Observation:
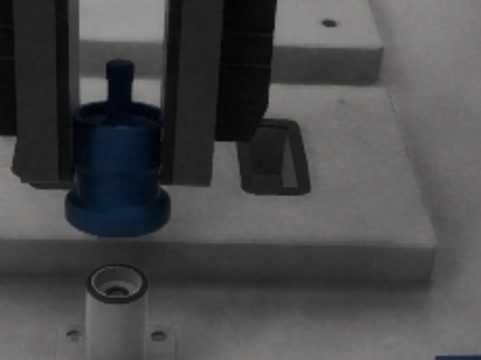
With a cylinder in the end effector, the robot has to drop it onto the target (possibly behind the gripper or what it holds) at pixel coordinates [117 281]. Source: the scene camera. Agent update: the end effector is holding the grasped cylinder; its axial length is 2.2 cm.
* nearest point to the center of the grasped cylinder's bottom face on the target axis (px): [117, 244]

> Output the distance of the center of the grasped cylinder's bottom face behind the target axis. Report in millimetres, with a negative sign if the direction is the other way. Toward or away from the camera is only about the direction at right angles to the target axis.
+5.7

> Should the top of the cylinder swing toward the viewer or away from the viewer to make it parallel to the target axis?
toward

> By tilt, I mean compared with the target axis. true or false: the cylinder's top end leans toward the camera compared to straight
false
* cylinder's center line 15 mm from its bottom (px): [119, 114]
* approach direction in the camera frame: [-0.06, 0.83, 0.56]
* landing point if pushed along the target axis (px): [117, 255]
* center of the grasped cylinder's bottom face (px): [117, 219]
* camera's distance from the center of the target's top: 16.0 cm
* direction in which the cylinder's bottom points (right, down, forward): [-0.05, 0.94, 0.34]
